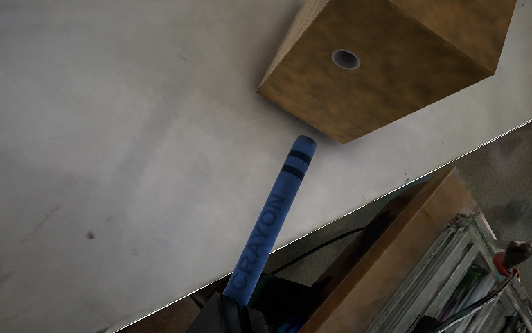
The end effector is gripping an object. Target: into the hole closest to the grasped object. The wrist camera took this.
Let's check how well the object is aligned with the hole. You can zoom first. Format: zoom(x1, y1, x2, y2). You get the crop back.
zoom(200, 0, 450, 250)
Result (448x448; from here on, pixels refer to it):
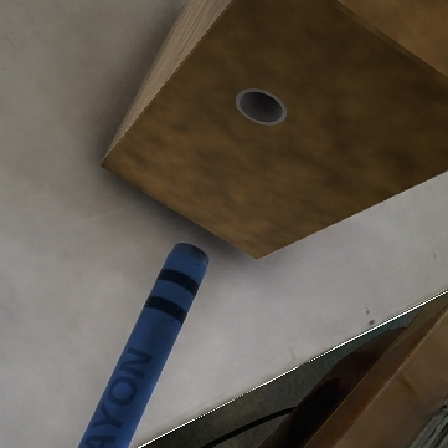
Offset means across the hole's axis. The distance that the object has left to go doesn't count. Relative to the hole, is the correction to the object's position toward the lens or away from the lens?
Toward the lens
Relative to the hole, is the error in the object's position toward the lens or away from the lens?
Away from the lens
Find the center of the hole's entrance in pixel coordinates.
(260, 107)
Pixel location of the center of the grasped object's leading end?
(192, 251)
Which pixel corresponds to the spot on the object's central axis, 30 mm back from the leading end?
(126, 395)
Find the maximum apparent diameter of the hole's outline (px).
45 px
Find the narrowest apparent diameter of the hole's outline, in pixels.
28 px
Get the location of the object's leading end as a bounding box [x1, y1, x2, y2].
[174, 241, 210, 262]
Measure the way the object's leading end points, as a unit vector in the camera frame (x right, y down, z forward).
[0.42, -0.86, 0.30]
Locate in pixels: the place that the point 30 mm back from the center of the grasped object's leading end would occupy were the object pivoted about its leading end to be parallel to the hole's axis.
(127, 395)
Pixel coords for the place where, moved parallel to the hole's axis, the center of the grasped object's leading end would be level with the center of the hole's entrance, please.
(251, 120)
